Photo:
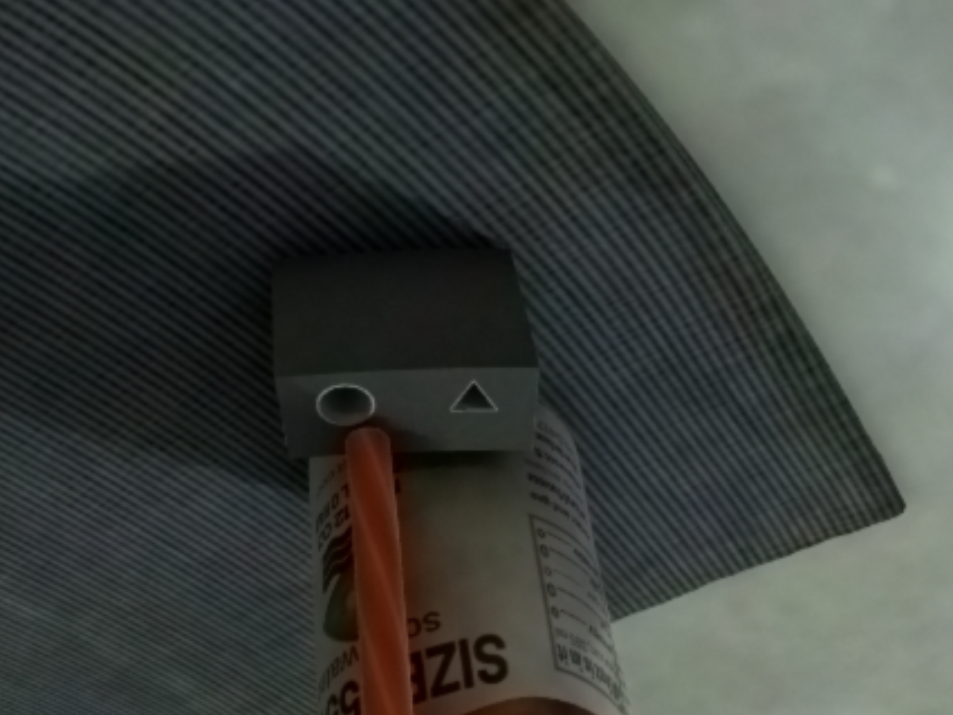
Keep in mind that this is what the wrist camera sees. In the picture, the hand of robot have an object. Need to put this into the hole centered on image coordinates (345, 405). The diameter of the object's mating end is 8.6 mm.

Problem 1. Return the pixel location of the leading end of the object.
(367, 440)
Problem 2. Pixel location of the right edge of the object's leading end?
(389, 439)
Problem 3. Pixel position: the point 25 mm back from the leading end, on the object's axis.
(375, 539)
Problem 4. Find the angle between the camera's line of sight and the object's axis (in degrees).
49°
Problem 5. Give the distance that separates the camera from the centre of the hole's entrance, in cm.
22.6 cm
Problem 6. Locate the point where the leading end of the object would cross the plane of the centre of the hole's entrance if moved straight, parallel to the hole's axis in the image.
(366, 433)
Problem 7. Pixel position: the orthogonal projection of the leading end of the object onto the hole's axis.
(346, 411)
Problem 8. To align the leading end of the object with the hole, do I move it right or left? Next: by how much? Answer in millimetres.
Left, 4 mm
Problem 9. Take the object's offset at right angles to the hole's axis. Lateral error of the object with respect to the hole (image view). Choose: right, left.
Right
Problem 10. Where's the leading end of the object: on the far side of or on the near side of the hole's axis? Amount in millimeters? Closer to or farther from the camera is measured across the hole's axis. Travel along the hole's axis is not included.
Far side, 8 mm
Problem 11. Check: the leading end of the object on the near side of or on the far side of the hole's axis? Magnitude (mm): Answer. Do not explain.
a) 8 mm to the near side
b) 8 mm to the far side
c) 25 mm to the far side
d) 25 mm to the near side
b
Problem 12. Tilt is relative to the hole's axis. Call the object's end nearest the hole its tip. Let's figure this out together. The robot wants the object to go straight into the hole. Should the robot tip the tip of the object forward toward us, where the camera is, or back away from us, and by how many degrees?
Back away from us, 5 degrees.
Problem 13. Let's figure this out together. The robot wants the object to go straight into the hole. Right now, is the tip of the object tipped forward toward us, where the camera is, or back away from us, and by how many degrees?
Forward toward us, 5 degrees.
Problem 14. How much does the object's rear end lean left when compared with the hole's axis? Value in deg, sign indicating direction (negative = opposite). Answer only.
-1
